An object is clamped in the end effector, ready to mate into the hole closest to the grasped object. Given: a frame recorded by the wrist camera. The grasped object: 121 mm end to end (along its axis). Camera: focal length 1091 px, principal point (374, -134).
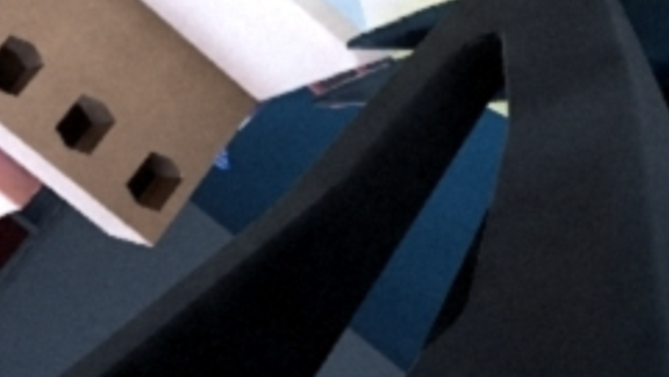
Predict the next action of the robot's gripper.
Tilt the object's back end 12.1° left and 2.7° down in the image, pivoting on its leading end. Move the object 0.9 mm right and 4.6 mm down in the image. Then push it straight in.
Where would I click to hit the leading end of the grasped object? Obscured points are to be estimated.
(332, 71)
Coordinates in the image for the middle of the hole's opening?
(85, 124)
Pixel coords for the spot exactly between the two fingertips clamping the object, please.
(575, 17)
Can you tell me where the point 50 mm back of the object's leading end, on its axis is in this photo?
(643, 21)
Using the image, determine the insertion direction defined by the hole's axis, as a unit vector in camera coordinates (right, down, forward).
[-0.46, 0.22, 0.86]
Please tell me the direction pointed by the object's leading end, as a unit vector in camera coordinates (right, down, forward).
[-0.64, 0.24, 0.73]
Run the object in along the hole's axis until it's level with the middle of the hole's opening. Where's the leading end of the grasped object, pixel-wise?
(83, 105)
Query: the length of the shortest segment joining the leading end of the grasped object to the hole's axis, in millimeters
4.6 mm
